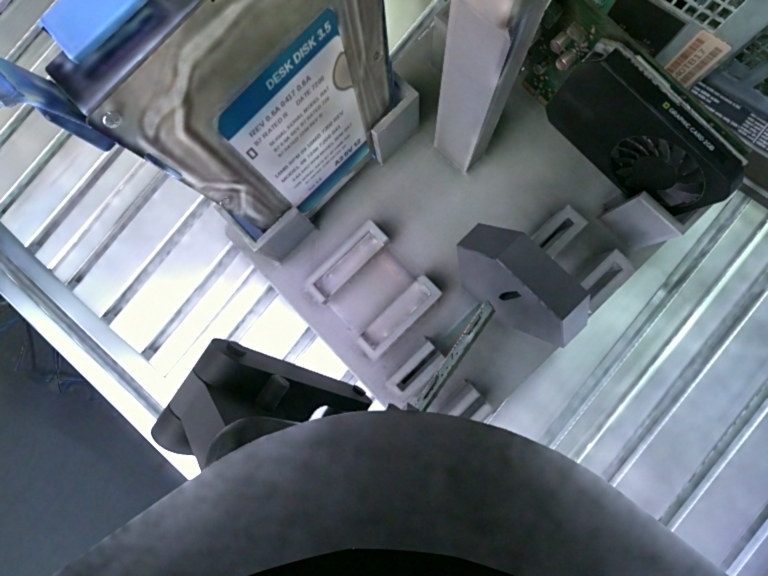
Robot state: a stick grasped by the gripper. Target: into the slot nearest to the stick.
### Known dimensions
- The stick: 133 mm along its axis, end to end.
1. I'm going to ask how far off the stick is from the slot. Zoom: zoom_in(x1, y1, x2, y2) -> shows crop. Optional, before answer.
zoom_in(340, 250, 540, 450)
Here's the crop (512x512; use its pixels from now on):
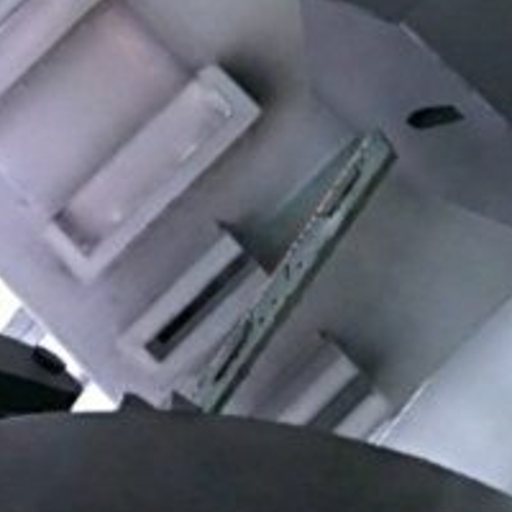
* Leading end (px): [386, 139]
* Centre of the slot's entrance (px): [430, 117]
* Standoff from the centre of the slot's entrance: 8.0 mm
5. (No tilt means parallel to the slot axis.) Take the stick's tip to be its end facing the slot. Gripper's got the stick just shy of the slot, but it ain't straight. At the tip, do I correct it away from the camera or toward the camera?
Away
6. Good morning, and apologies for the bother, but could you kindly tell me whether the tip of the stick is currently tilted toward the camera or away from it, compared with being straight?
Toward
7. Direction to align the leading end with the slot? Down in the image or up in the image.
Down
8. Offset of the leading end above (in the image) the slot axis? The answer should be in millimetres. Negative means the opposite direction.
2.6
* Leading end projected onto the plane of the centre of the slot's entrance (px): [418, 107]
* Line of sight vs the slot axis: 77 deg
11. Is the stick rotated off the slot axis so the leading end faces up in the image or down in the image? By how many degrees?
Up, 10 deg
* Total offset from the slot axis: 2.6 mm
